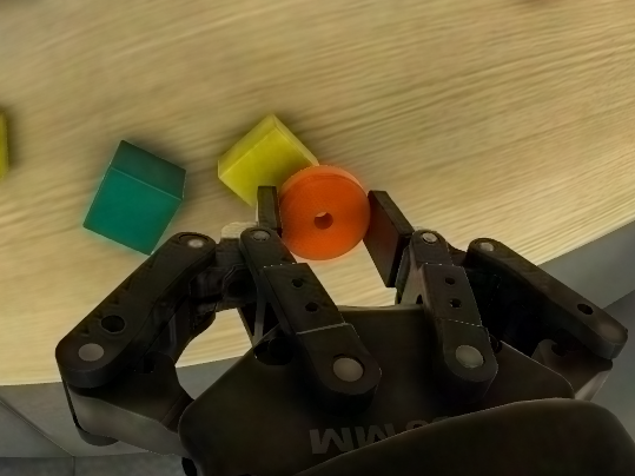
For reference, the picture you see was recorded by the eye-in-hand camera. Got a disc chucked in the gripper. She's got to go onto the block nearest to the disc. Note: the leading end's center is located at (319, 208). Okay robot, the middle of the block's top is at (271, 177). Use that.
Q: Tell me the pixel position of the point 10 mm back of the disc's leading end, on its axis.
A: (324, 220)
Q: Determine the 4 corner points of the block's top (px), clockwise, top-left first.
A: (216, 178), (276, 126), (325, 177), (268, 222)
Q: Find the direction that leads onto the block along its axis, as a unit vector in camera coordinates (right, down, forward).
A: [-0.03, -0.48, 0.88]
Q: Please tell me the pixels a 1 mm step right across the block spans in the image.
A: 2.5
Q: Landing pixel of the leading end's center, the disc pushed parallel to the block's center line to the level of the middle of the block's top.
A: (314, 192)
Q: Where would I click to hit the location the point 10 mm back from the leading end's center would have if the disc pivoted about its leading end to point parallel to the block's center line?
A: (325, 222)
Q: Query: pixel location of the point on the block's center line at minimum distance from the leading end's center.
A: (275, 192)
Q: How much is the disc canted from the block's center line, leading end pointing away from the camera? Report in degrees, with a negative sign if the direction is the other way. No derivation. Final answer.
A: +7.3
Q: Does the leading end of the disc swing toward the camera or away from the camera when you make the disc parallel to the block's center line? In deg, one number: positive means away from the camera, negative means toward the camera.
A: -7.3
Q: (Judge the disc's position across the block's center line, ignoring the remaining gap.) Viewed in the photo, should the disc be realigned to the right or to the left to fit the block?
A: Left
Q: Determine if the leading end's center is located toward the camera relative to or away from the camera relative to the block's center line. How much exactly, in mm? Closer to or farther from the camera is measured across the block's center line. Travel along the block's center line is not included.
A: Away, 12.8 mm
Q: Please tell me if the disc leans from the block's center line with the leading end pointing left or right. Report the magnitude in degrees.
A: Right, 0.3°
